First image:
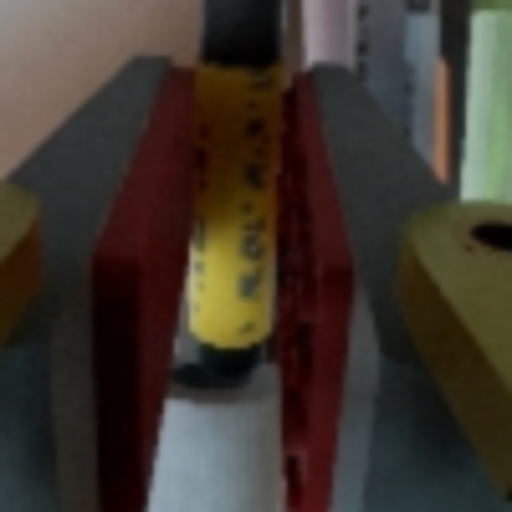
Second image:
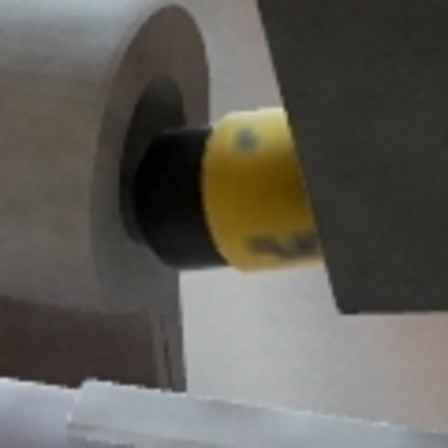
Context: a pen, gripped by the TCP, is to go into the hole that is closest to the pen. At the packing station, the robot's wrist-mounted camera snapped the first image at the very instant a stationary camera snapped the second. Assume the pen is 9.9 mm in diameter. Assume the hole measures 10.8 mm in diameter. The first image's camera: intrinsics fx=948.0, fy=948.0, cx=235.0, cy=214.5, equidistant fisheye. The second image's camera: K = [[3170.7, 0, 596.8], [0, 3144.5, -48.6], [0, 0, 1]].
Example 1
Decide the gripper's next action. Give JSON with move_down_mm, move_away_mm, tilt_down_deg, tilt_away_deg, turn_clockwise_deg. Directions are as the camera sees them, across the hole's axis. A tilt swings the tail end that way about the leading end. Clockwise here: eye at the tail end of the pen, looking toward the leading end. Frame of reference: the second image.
{"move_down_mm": -2.7, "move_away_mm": 1.1, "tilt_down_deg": 14, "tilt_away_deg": 8, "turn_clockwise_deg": 0}
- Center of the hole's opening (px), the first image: (210, 376)
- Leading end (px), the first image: (228, 362)
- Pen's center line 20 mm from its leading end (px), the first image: (234, 223)
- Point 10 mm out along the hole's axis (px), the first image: (212, 300)
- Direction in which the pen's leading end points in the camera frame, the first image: [-0.04, 0.90, 0.43]
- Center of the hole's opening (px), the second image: (152, 158)
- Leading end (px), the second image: (159, 202)
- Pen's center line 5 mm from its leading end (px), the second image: (231, 194)
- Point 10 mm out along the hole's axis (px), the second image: (303, 181)
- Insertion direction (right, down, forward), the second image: [-0.97, -0.13, 0.23]
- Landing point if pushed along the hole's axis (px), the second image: (139, 199)
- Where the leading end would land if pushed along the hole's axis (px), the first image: (228, 372)

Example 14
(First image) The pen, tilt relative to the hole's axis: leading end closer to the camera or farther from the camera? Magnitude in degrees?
16° farther

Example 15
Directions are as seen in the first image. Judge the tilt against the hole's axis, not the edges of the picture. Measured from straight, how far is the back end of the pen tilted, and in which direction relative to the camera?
16°, toward the camera

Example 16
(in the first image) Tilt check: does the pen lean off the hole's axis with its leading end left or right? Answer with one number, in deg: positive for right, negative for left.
0
